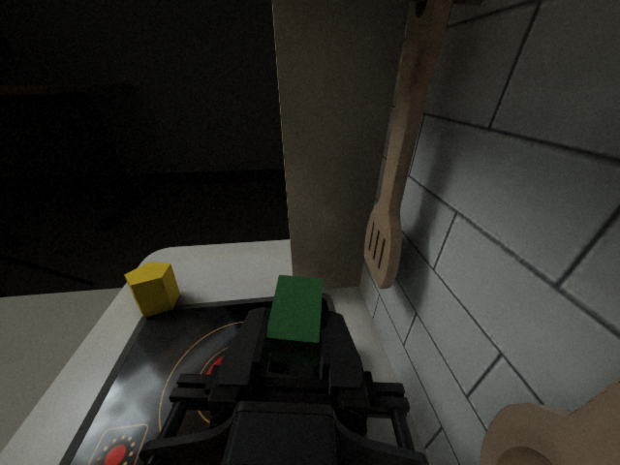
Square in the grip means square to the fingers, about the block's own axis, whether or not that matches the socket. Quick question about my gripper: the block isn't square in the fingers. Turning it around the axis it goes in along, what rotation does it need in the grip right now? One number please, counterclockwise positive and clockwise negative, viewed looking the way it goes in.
4°
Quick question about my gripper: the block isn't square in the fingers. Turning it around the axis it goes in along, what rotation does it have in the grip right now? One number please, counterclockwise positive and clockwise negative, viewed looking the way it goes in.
-4°
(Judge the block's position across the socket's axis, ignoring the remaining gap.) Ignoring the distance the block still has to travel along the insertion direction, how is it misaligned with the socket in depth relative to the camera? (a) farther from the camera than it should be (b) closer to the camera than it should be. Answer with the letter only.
b
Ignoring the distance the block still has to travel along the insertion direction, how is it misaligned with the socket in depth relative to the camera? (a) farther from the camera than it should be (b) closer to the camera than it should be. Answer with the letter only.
b
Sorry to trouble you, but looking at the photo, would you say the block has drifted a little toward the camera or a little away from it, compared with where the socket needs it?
toward
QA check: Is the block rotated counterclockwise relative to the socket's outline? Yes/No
Yes
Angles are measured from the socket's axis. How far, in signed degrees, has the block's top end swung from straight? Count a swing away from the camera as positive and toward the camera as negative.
-13°
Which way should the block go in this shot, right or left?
It should go left.
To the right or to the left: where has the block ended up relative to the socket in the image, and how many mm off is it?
To the right, 2.2 mm
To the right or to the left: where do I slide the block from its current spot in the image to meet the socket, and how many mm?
To the left, 2.2 mm
